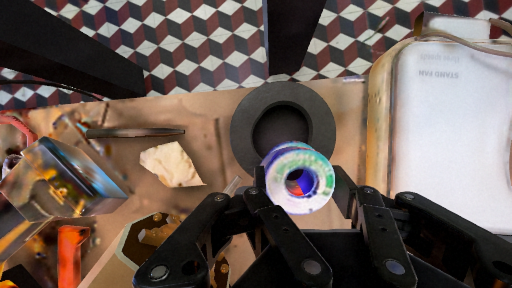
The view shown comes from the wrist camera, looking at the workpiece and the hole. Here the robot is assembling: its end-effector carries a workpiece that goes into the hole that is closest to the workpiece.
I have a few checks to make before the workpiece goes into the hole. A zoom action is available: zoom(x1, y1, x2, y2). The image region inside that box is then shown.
zoom(150, 48, 390, 288)
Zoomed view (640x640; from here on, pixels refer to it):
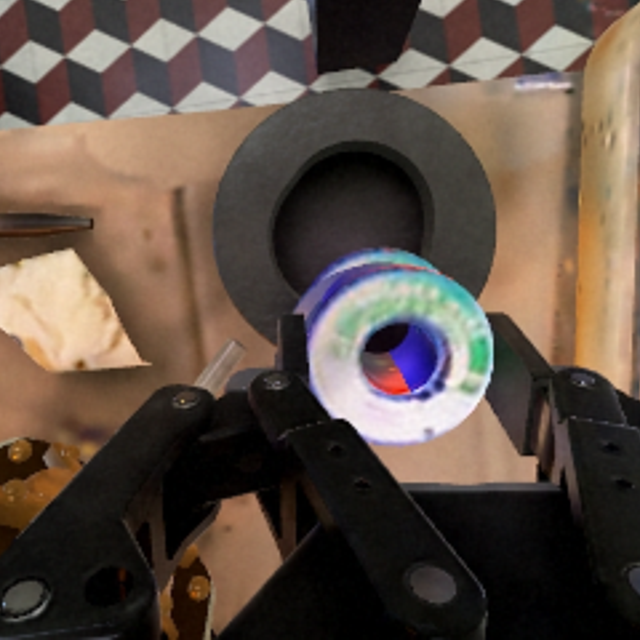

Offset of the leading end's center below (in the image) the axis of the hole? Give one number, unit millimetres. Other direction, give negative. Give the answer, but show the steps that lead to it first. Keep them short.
Leading end at (372, 336), hole at (352, 229)
Gap along the axis ≈ 8.4 mm
Pushed straight in, it lands at (369, 333)
Its miss has a component of 104.1 px down in the image
Scale that way ≈ 2.98 px/mm
Offset = 104.1 / 2.98 = 34.9 mm
=> 34.9

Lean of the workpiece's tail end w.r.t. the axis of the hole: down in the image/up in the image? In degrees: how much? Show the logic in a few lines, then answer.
Leading end at (372, 336)
30 mm back along its center line: (390, 372)
If it were straight, that would be at (381, 352)
The difference has a component of 21.0 px down in the image
At about 3.71 px/mm, that's 21.0 / 3.71 = 5.7 mm
Its tail end leans asin(5.7 / 30) = 11° that way, so its leading end points up in the image
=> 11° down
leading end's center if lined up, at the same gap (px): (353, 227)
